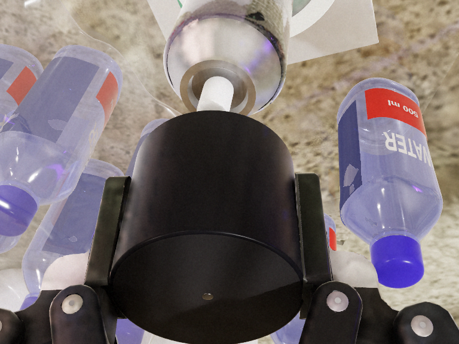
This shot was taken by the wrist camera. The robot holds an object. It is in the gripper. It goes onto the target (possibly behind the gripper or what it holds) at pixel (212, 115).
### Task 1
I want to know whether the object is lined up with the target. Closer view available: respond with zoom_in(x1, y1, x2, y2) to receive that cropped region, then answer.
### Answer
zoom_in(100, 60, 330, 290)
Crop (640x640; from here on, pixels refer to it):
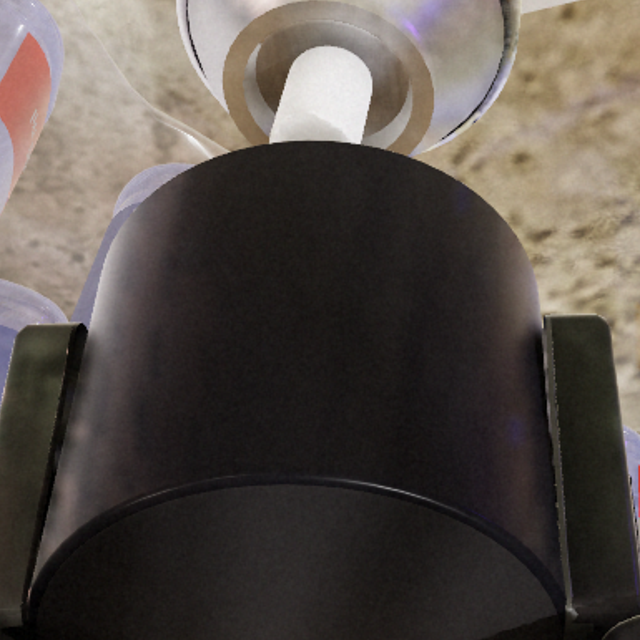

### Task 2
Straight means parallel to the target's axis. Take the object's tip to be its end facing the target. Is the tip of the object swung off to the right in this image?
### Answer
No.

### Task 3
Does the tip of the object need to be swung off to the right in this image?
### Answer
Yes.

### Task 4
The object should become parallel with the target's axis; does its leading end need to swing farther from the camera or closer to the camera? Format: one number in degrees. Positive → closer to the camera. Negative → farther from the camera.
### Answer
2

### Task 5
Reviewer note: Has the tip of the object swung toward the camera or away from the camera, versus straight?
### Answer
The tip has swung 2° away from the camera.

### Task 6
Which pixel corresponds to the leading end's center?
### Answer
[319, 317]

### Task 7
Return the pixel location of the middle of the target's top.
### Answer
[312, 153]

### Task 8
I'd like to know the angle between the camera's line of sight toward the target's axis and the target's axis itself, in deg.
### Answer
38 deg

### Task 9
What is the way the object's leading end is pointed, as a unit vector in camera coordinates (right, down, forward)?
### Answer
[0.02, -0.67, 0.74]

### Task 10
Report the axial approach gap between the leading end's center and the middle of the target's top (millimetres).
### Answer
31 mm

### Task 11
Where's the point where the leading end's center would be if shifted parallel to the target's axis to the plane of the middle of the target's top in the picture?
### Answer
[354, 159]
